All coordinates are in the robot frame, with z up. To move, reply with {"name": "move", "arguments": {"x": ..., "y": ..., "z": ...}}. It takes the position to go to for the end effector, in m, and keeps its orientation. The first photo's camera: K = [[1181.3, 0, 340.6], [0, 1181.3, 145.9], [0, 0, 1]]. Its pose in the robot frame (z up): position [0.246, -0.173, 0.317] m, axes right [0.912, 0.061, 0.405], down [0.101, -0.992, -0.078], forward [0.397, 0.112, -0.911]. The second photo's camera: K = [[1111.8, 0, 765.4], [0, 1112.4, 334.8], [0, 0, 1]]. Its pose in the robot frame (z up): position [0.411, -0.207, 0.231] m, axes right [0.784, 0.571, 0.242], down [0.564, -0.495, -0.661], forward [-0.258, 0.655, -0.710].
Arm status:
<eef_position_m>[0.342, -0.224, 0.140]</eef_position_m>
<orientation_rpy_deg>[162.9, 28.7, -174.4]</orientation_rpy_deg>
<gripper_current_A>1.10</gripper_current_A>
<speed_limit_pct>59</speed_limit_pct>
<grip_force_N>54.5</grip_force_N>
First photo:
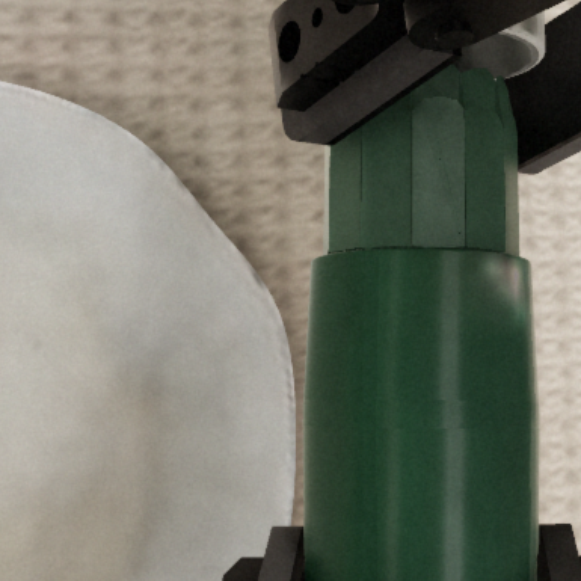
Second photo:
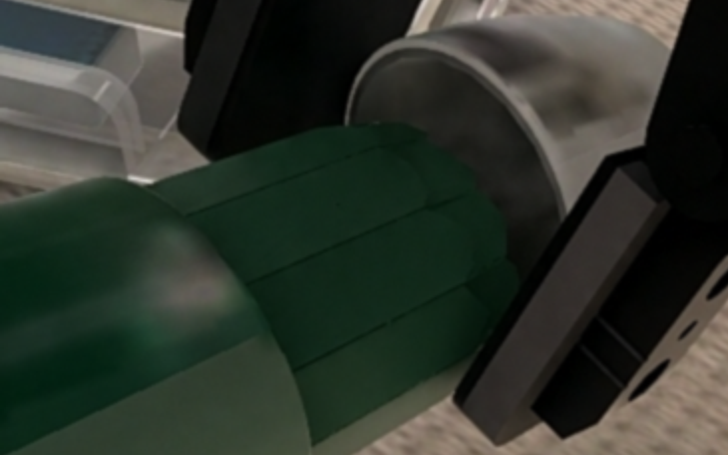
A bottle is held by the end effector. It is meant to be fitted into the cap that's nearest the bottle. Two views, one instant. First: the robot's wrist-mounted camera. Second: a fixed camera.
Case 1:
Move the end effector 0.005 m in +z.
{"name": "move", "arguments": {"x": 0.342, "y": -0.224, "z": 0.145}}
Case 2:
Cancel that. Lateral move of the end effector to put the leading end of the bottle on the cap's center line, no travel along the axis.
{"name": "move", "arguments": {"x": 0.342, "y": -0.223, "z": 0.144}}
